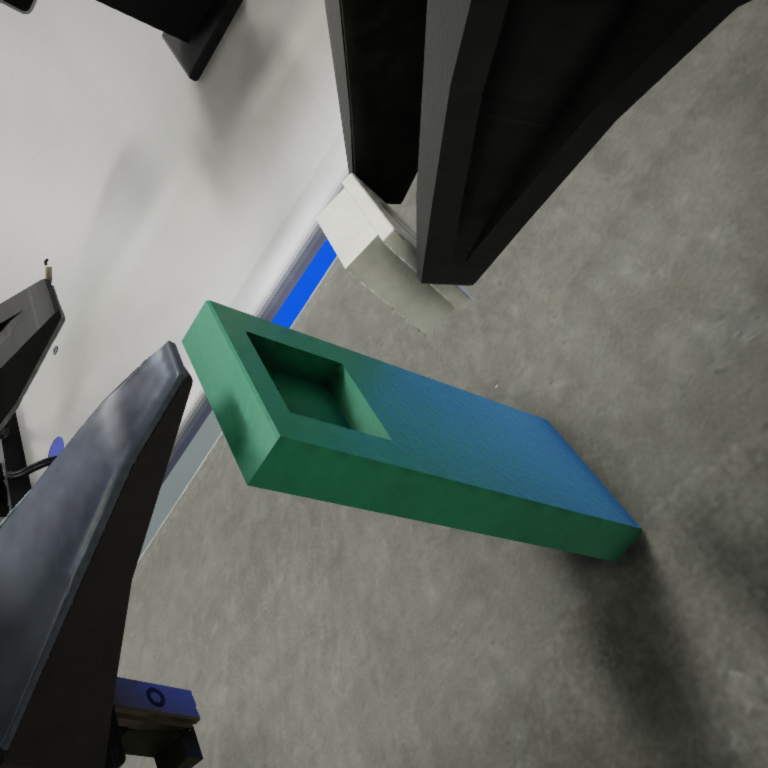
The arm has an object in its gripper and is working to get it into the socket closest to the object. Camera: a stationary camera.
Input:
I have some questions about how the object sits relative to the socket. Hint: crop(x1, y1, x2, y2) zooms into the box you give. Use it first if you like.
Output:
crop(180, 170, 560, 550)
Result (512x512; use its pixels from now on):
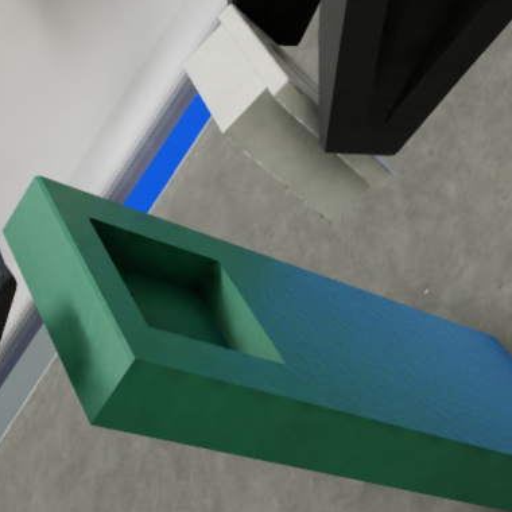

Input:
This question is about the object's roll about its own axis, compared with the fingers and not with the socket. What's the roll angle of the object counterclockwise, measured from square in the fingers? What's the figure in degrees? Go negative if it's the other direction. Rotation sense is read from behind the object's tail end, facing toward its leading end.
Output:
-7

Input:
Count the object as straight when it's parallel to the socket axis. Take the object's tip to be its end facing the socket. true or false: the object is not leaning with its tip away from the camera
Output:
true

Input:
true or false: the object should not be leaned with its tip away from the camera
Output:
false

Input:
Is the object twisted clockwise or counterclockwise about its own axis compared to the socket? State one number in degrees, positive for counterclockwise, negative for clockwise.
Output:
-10

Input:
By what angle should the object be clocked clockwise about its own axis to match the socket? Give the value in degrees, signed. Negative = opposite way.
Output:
-10

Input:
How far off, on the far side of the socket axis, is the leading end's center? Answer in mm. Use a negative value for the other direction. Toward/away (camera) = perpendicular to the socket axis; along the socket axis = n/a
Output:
-0.9

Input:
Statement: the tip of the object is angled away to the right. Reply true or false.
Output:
false

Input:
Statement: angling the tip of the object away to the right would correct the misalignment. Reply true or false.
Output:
true

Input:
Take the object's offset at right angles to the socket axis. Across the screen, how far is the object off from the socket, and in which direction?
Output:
3.5 mm to the left

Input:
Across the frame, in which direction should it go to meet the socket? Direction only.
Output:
right
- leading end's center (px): (255, 143)
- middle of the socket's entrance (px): (186, 290)
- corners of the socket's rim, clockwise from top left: (87, 216), (218, 260), (286, 364), (148, 326)
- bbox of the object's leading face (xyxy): [181, 65, 332, 225]
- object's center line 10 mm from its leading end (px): (306, 91)
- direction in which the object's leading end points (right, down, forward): [-0.69, 0.69, 0.21]
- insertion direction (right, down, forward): [-0.55, 0.77, 0.33]
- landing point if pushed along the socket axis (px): (165, 279)
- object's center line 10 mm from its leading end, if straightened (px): (295, 84)
